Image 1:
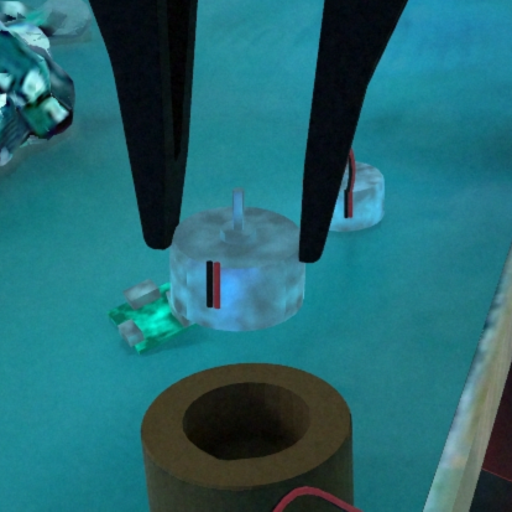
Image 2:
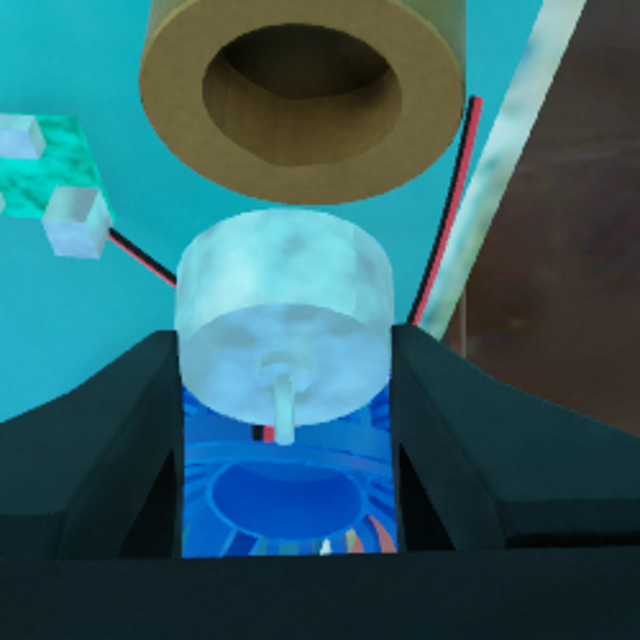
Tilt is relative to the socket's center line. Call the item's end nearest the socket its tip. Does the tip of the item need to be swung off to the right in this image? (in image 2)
Yes.
